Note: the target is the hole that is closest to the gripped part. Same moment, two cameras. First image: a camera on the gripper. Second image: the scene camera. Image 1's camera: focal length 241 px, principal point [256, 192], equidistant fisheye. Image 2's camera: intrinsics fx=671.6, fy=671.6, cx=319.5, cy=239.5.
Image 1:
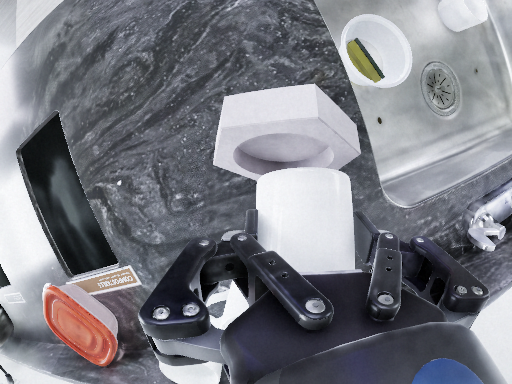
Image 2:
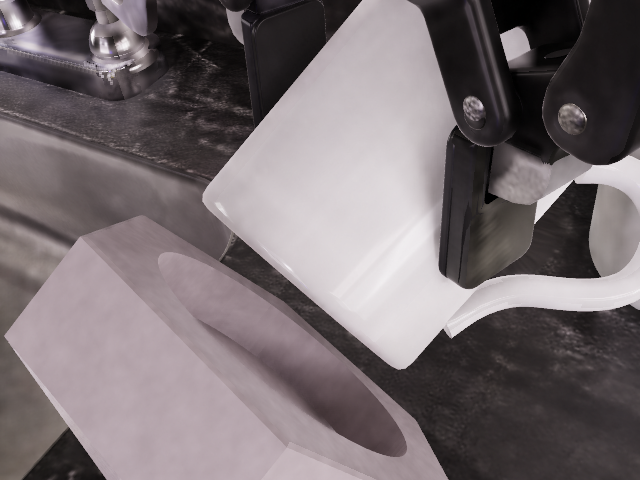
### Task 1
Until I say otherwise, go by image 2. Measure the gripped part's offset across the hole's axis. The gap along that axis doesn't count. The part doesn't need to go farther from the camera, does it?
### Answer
No, it doesn't.
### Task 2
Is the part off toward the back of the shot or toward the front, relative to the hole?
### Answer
Toward the back
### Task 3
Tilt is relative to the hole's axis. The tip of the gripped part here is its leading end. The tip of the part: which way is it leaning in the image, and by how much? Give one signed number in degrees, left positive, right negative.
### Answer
2.2°
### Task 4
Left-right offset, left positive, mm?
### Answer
6 mm
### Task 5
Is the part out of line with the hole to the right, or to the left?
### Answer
left
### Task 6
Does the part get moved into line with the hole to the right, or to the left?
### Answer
right
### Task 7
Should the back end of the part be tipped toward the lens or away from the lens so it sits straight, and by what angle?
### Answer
Toward the lens, 6.1°
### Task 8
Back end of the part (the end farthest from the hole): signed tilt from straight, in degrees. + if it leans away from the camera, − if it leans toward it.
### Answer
6.1°
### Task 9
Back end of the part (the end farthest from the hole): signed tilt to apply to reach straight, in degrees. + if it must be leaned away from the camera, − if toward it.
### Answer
-6.1°
